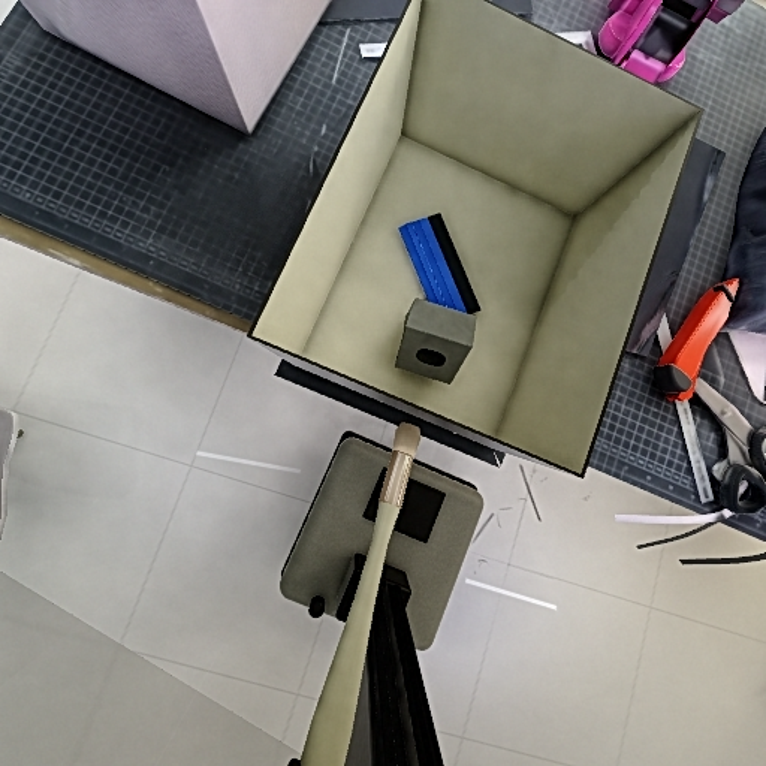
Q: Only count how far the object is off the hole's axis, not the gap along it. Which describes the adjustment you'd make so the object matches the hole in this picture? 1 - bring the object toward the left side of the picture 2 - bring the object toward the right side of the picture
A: 2
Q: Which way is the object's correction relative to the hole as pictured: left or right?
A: Right
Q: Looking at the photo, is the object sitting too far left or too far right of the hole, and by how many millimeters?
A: Too far left, 2 mm
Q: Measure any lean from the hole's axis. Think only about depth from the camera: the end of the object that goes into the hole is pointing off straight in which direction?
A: Away from the camera
